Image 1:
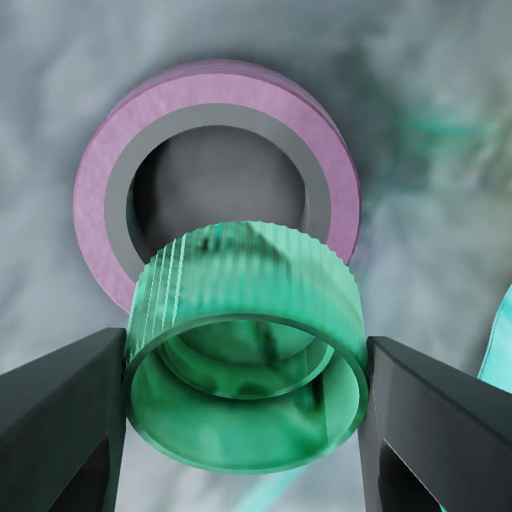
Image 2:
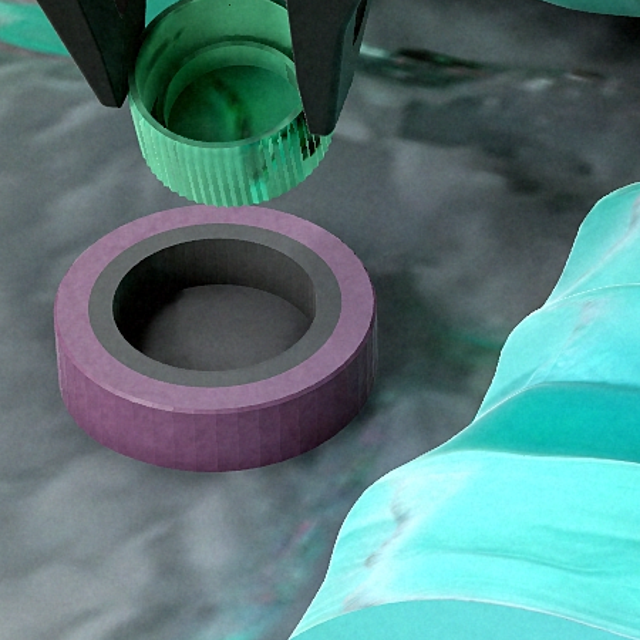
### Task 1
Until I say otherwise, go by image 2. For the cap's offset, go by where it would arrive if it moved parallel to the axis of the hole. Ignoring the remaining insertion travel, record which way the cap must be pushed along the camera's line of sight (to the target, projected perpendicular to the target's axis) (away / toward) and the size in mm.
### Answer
Away, 1 mm
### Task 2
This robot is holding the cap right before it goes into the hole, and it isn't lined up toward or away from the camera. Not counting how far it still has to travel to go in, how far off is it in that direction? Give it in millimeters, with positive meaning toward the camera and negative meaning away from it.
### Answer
+1 mm
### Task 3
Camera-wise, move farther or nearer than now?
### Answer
Farther
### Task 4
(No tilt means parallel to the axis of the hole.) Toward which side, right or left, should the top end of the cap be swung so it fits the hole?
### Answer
right
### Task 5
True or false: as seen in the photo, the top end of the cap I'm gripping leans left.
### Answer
True
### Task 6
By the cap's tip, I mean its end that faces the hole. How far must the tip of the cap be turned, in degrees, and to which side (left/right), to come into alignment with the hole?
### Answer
6 degrees, left
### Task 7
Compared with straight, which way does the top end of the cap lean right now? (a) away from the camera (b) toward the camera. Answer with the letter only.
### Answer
b
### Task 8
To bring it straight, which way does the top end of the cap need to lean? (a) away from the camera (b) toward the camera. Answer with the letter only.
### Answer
a
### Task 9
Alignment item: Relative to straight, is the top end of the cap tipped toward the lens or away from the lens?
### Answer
The top end is tipped 18° toward the lens.
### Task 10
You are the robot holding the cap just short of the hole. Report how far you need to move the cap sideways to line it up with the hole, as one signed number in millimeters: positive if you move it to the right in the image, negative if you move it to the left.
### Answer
-5 mm
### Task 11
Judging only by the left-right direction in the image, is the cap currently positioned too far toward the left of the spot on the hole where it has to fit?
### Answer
No
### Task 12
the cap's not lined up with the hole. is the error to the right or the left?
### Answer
to the right
